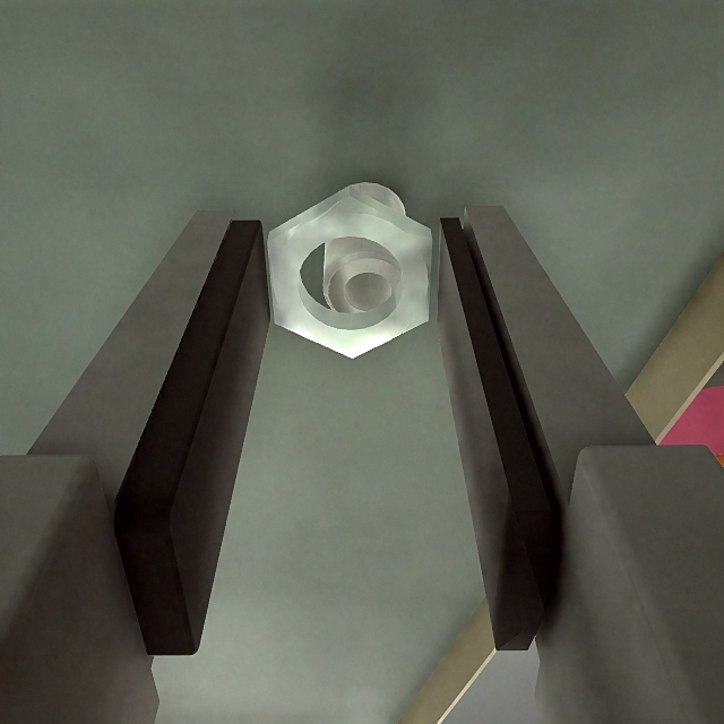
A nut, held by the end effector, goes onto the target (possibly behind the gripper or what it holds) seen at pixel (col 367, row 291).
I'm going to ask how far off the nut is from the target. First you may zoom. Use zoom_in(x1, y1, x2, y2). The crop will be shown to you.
zoom_in(150, 100, 470, 420)
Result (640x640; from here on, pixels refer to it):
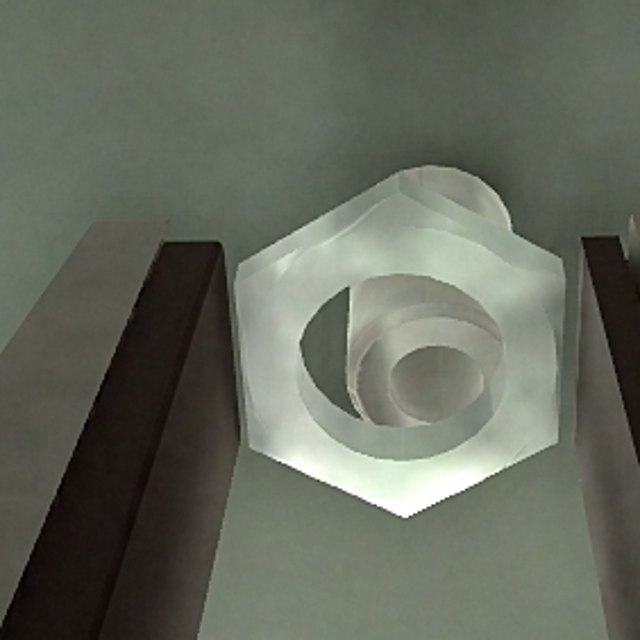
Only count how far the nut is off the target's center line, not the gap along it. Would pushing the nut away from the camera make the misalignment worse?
No
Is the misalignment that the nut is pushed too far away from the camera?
No
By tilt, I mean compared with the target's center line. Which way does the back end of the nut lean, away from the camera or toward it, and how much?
Toward the camera, 6.7 degrees.
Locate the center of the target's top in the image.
[435, 384]
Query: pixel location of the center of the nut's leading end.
[401, 339]
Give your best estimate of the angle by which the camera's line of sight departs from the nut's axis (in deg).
27.7 degrees
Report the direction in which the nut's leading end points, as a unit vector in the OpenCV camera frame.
[-0.01, -0.57, 0.82]
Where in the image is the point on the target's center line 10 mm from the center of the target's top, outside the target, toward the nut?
[438, 490]
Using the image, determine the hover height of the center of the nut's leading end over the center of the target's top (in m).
0.0046 m
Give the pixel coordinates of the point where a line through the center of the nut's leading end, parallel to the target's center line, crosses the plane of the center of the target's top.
[402, 294]
